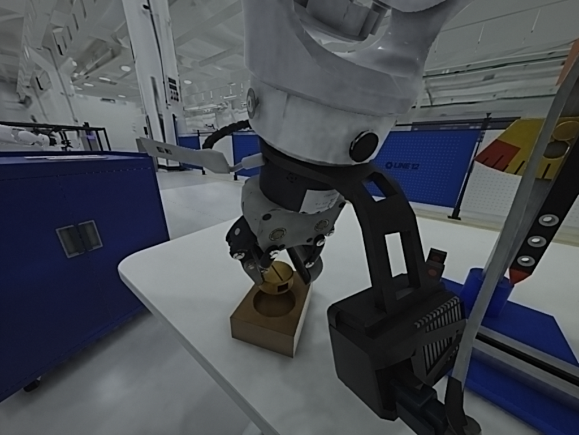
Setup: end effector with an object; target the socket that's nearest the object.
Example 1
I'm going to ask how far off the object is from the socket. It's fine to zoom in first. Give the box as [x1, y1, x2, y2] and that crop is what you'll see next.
[210, 250, 310, 350]
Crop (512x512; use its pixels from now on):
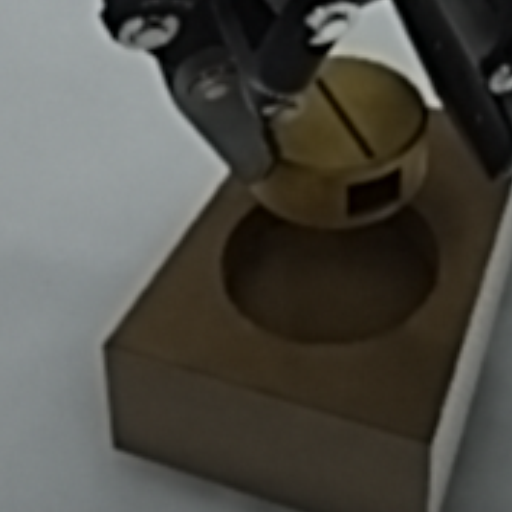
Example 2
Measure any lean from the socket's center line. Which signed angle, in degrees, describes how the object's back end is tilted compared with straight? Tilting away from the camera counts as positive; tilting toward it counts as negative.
-3°
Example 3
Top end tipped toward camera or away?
toward
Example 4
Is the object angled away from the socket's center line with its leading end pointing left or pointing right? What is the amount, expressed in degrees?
1° right
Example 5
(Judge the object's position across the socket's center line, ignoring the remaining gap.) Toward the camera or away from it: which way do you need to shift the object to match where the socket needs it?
Toward
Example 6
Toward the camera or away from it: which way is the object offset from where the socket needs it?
Away
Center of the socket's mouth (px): (331, 254)
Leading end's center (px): (336, 164)
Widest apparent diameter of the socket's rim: 220 px
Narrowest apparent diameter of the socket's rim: 163 px
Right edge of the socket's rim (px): (440, 252)
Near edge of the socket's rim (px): (330, 345)
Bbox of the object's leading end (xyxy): [246, 107, 425, 232]
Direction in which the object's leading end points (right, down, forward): [-0.02, 0.92, 0.39]
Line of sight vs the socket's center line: 47°
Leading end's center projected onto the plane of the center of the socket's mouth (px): (336, 196)
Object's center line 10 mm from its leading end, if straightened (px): (336, 127)
